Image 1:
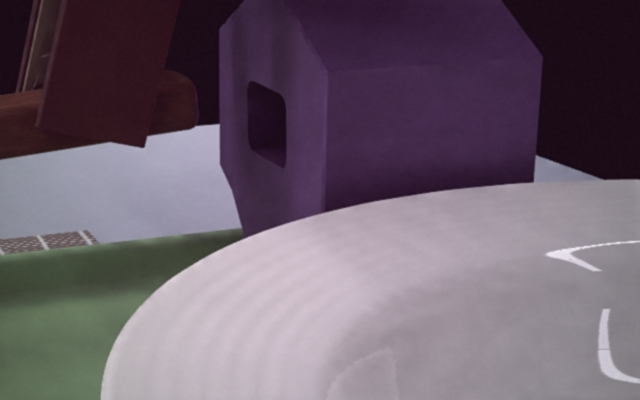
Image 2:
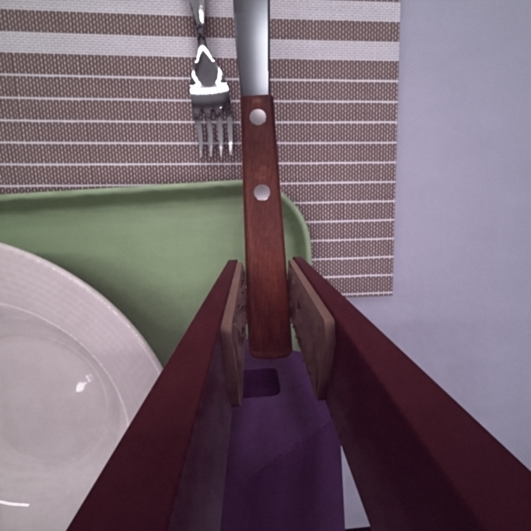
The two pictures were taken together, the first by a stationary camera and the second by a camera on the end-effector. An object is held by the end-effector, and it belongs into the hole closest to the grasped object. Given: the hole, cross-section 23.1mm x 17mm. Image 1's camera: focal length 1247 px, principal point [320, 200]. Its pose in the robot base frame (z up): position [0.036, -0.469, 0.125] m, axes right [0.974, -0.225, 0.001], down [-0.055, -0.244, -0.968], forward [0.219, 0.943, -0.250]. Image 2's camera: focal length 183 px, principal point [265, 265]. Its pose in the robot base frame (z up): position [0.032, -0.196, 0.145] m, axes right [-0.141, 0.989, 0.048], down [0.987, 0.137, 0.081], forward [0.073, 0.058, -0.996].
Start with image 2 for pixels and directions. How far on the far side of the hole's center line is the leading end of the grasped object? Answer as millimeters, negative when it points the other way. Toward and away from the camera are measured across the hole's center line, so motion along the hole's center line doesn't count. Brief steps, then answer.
Image 2: leading end at [270, 355], hole at [253, 382]
Image 1: leading end at [192, 96], hole at [266, 123]
Let g be the gap along the axis, d the offset away from image 2's camera, and s the offset to the right in image 2
s ≈ 8.2 mm
In image 2 it looks 7.9 mm out along the axis: 0.8 g + 0.6 d - 0.03 s = 7.9
In image 1 it looks -7.6 mm across the axis (down is positive): 0.98 d - 0.18 s = -7.6
Solving: g = 14.9 mm, d = -6.2 mm
=> -6.2
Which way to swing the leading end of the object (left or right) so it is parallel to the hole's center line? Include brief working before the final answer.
Leading end at [270, 355]
50 mm back along its center line: [264, 229]
If it were straight, that would be at [260, 228]
The difference has a component of 4.4 px right
At about 2.58 px/mm, that's 4.4 / 2.58 = 1.7 mm
Its tail end leans asin(1.7 / 50) = 2° that way, so its leading end points left
=> right
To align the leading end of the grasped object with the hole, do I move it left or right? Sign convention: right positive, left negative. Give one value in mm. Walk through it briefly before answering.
Leading end at [270, 355], hole at [253, 382]
Gap along the axis ≈ 14.9 mm
Pushed straight in, it lands at [273, 390]
Its miss has a component of 19.6 px right
Scale that way ≈ 2.39 px/mm
Offset = 19.6 / 2.39 = 8.2 mm
=> -8.2
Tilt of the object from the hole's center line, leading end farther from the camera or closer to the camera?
closer
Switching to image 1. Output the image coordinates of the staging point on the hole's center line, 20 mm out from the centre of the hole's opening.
[184, 130]
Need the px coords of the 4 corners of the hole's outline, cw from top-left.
[247, 78], [287, 97], [286, 171], [247, 147]
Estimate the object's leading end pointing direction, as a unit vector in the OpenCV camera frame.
[0.91, -0.18, 0.37]
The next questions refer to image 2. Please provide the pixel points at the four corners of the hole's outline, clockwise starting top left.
[230, 371], [278, 367], [281, 395], [222, 400]
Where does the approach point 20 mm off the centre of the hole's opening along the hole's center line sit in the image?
[249, 337]
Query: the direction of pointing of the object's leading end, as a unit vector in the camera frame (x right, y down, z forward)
[0.05, 1.00, 0.00]
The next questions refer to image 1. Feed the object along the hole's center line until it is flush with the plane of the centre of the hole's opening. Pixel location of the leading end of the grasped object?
[252, 92]
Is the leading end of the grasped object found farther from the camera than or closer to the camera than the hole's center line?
farther
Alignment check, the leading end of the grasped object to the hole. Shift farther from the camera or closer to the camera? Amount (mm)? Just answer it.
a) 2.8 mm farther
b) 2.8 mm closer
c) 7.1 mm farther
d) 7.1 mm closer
d
